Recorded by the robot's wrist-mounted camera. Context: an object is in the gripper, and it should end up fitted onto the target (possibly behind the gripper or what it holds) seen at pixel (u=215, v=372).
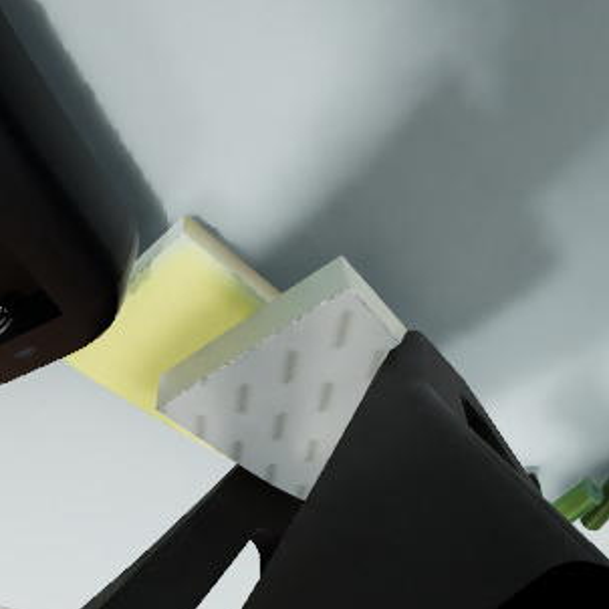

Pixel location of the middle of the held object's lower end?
(337, 402)
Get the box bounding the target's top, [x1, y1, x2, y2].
[55, 233, 371, 465]
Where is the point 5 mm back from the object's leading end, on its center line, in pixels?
(341, 424)
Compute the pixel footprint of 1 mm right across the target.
5.2
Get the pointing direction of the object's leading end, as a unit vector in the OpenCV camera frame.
[-0.10, -0.62, 0.77]
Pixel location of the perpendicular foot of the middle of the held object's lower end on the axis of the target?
(215, 420)
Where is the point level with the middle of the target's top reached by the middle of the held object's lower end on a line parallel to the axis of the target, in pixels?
(328, 355)
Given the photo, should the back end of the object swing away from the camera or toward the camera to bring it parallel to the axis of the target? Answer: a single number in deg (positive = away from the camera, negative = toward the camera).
0.0
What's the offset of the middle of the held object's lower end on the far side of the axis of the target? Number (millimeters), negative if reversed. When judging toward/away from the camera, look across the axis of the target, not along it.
-2.1
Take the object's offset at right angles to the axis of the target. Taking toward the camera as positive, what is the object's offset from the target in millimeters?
2.1 mm
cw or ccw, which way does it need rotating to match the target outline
ccw
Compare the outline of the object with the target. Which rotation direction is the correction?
Counterclockwise
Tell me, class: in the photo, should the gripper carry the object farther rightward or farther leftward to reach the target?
It should carry it farther leftward.
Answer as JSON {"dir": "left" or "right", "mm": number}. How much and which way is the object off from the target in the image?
{"dir": "right", "mm": 21.5}
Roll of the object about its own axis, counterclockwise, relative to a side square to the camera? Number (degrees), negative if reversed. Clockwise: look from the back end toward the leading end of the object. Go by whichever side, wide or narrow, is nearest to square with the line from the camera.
28.6
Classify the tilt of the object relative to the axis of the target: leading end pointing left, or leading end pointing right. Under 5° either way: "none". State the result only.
none
